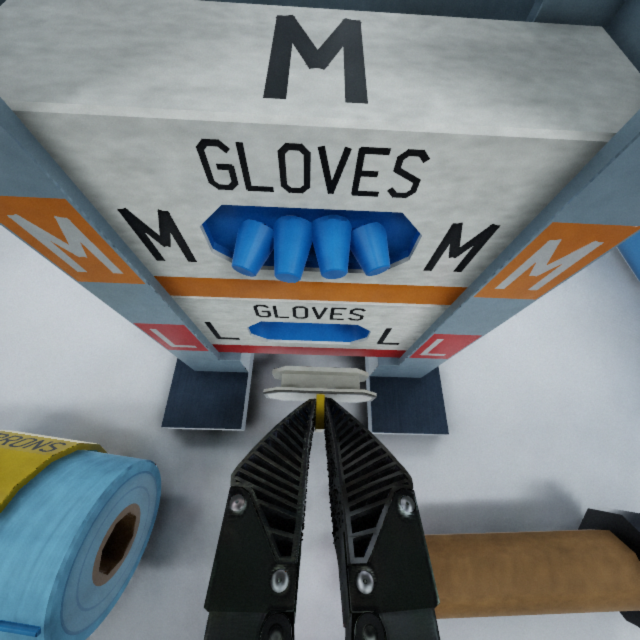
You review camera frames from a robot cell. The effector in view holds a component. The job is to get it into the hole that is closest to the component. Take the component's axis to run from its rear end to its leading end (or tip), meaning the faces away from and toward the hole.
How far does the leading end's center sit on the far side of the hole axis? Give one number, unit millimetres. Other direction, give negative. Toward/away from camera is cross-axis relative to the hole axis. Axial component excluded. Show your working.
Leading end at [320, 373], hole at [309, 333]
Gap along the axis ≈ 13.1 mm
Pushed straight in, it lands at [320, 349]
Its miss has a component of 15.6 px further from the camera
Scale that way ≈ 0.68 px/mm
Offset = 15.6 / 0.68 = 22.9 mm
Answer: 22.9
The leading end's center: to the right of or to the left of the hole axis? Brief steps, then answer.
Leading end at [320, 373], hole at [309, 333]
Gap along the axis ≈ 13.1 mm
Pushed straight in, it lands at [320, 349]
Its miss has a component of 12.0 px to the right
Scale that way ≈ 1.93 px/mm
Offset = 12.0 / 1.93 = 6.2 mm
Answer: Right
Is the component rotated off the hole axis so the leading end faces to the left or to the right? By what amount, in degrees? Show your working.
Leading end at [320, 373]
20 mm back along its center line: [319, 411]
If it were straight, that would be at [319, 411]
The difference has a component of 0.3 px to the left
At about 1.97 px/mm, that's 0.3 / 1.97 = 0.2 mm
Its rear end leans asin(0.2 / 20) = 1° that way, so its leading end points to the right
Answer: Right, 1°
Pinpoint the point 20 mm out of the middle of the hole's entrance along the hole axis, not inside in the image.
[307, 374]
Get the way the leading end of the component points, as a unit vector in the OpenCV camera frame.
[0.02, -0.91, 0.42]
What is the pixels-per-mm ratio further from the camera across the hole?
0.8
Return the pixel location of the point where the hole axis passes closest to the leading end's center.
[308, 360]
